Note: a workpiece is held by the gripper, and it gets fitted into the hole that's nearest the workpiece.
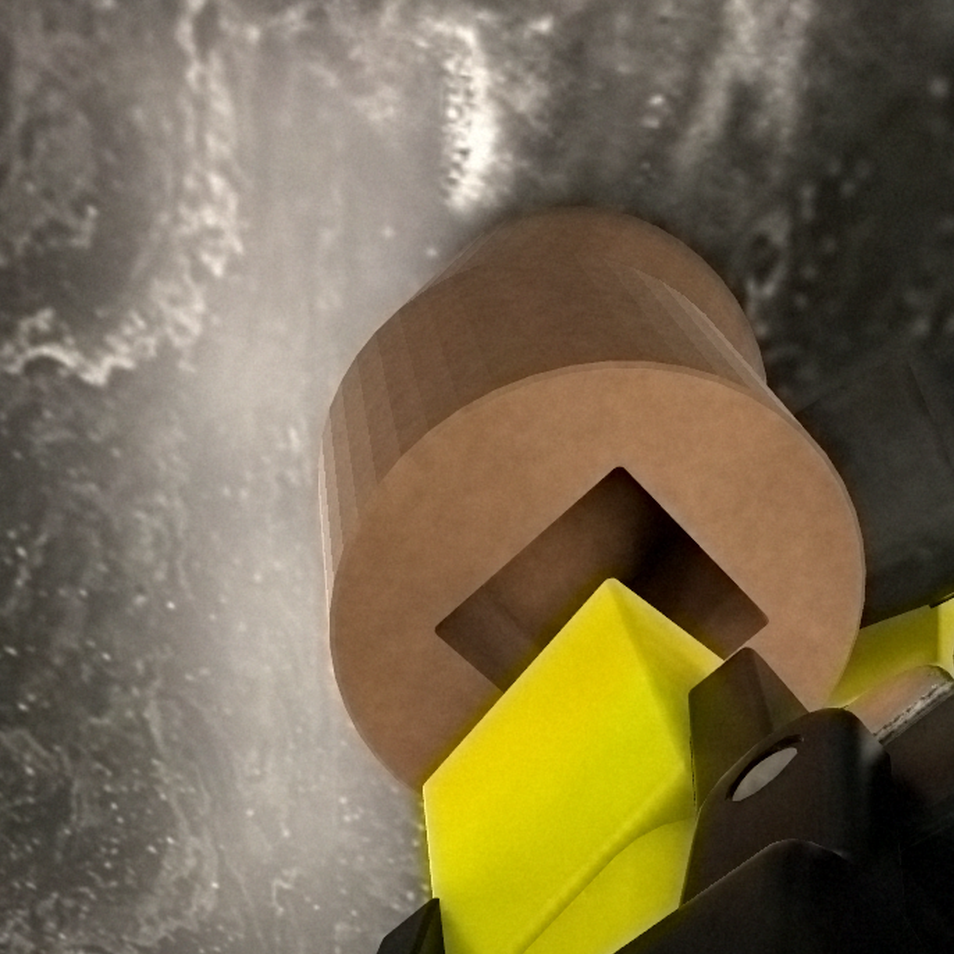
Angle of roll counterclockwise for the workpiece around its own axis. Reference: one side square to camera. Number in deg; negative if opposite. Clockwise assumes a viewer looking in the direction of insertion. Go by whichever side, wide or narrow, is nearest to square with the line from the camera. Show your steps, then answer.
Across its leading end, its midline runs from (530, 859) to (719, 656)
Square to the camera, that would run from (486, 806) to (759, 713)
So it's rolled about 32° counterclockwise
=> 32
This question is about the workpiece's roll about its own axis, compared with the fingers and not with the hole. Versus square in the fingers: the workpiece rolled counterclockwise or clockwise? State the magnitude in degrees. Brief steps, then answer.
Across its leading end, its midline runs from (530, 859) to (719, 656)
Square in the fingers, that would run from (514, 847) to (734, 670)
So it's rolled about 9° counterclockwise
=> counterclockwise, 9°
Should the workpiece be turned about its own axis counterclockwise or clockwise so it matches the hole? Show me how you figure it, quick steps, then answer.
Across its leading end, its midline runs from (530, 859) to (719, 656)
Matched to the hole, that would run from (516, 849) to (732, 667)
So it's rolled about 7° counterclockwise
=> clockwise
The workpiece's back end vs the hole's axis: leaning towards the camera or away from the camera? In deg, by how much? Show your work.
Leading end at (622, 760)
20 mm back along its center line: (658, 866)
If it were straight, that would be at (666, 878)
The difference has a component of 13.9 px towards the camera
At about 8.09 px/mm, that's 13.9 / 8.09 = 1.7 mm
Its back end leans asin(1.7 / 20) = 5° that way, so its leading end points away from the camera
=> towards, 5°
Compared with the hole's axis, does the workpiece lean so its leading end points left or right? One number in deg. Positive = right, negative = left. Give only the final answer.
1
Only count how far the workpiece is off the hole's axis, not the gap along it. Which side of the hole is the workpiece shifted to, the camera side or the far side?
The camera side, 5.1 mm.
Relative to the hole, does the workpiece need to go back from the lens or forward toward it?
Back from the lens, 5.1 mm.
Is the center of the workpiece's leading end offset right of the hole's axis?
no
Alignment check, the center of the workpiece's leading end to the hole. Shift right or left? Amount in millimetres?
right, 3.9 mm
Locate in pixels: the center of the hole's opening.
(605, 625)
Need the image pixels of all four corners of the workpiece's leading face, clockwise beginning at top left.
(609, 573), (821, 733), (633, 925), (419, 787)
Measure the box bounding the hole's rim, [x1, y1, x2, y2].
[431, 463, 771, 769]
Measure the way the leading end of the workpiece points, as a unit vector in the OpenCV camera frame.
[-0.13, -0.42, 0.90]
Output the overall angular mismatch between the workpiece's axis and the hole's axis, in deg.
5°
